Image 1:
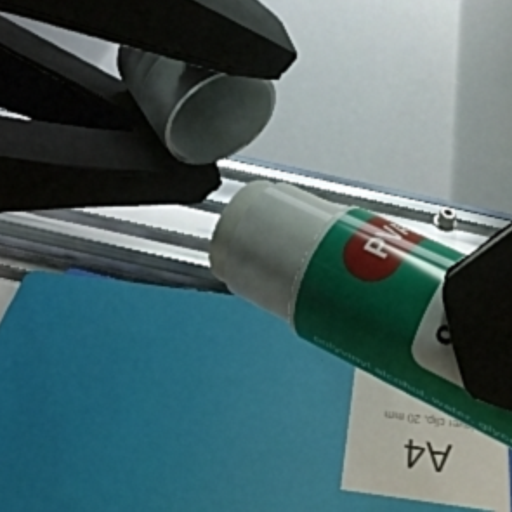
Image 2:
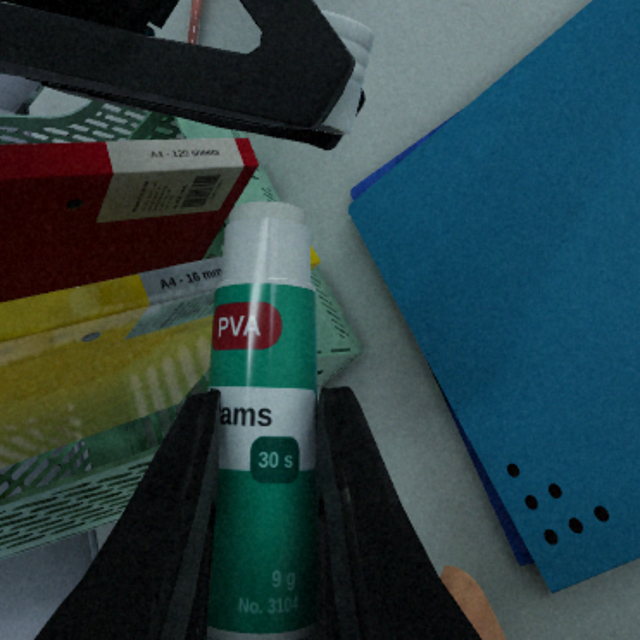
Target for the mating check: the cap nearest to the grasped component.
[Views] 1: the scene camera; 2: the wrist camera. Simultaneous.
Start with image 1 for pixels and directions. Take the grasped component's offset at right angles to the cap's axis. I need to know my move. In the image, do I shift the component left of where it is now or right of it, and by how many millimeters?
Right of it, 7.2 mm
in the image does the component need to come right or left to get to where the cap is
right
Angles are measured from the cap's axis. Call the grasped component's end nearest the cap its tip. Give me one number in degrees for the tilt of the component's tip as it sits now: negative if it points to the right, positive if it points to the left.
+26.3°
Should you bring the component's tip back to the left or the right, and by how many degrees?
The right, 26.3°
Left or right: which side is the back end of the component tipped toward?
Right
